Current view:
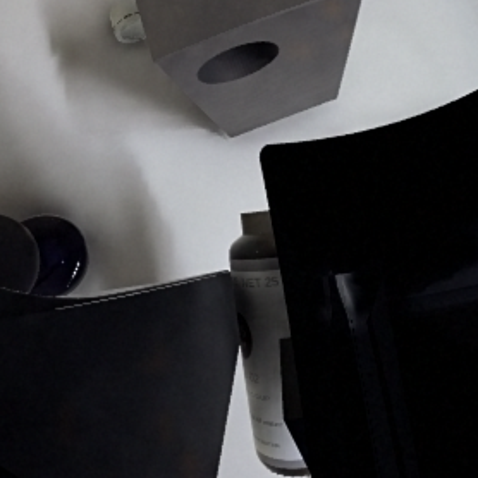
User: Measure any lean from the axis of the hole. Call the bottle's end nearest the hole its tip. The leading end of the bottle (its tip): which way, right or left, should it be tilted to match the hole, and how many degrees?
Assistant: Left, 14°
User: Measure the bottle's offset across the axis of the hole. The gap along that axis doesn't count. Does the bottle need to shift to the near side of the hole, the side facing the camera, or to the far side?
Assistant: far
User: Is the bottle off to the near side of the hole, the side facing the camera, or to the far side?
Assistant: near
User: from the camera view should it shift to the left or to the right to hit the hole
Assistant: to the right
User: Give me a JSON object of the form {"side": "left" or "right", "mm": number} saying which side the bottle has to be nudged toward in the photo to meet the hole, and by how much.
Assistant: {"side": "right", "mm": 5.1}
